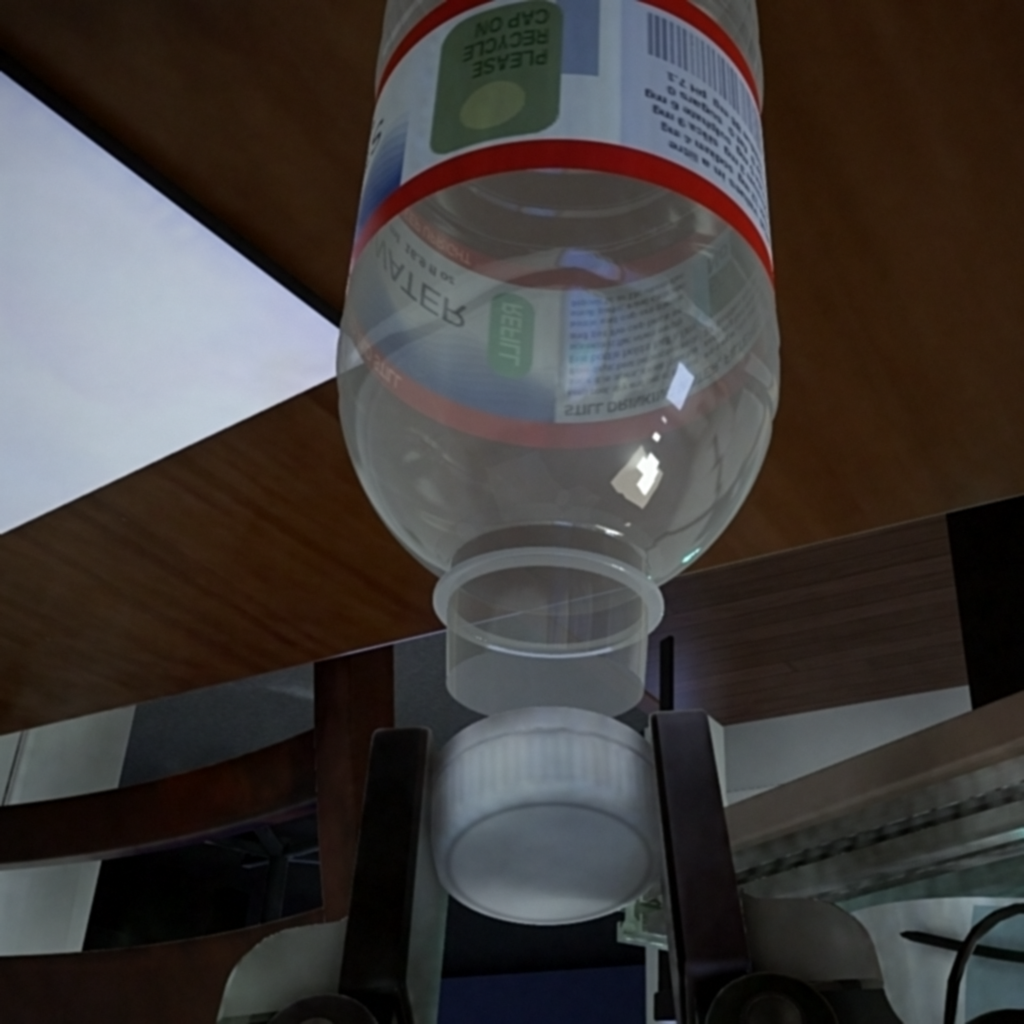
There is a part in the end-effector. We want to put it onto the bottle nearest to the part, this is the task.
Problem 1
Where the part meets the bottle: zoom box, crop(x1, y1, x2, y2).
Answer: crop(310, 500, 710, 900)
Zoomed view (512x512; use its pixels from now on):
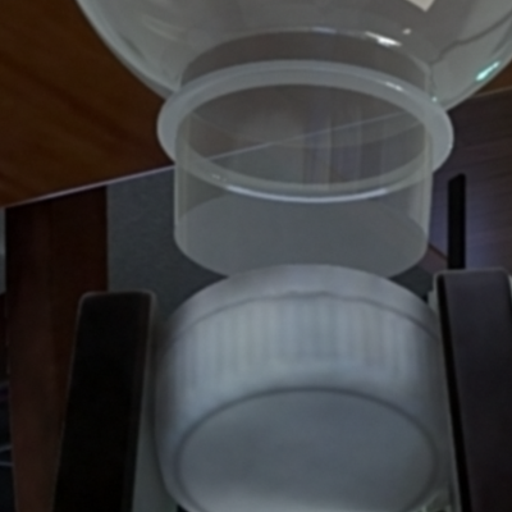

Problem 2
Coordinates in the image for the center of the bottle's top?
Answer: (300, 241)

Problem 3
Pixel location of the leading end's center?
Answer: (302, 361)

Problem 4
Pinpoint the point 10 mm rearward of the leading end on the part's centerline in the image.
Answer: (305, 451)

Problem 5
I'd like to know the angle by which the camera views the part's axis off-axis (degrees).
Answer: 53 deg

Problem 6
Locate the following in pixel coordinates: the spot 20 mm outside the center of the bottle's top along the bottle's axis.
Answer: (292, 448)

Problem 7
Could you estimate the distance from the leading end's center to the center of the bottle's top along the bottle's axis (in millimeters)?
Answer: 10.3 mm

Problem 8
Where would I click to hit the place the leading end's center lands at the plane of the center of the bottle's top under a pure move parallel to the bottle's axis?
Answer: (305, 260)

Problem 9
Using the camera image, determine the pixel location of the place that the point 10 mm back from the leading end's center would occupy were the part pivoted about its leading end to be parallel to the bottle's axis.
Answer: (298, 466)

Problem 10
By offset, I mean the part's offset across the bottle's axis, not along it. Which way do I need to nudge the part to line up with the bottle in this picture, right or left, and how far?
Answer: Left, 0.6 mm

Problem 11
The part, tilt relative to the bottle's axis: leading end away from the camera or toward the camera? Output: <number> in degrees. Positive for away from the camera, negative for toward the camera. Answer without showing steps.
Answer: +19

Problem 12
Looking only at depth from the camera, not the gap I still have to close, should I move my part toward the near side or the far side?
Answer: Toward the near side.

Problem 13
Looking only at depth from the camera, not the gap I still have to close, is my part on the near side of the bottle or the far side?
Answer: It's on the far side.

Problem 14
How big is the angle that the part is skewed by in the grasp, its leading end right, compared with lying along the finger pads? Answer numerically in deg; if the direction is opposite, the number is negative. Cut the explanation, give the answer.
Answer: 0

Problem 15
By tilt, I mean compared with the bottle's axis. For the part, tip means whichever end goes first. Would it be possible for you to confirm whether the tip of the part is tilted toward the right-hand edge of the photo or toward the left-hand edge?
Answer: It is tilted toward the left-hand edge.

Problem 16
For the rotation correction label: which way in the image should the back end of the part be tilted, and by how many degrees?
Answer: Left, 3°
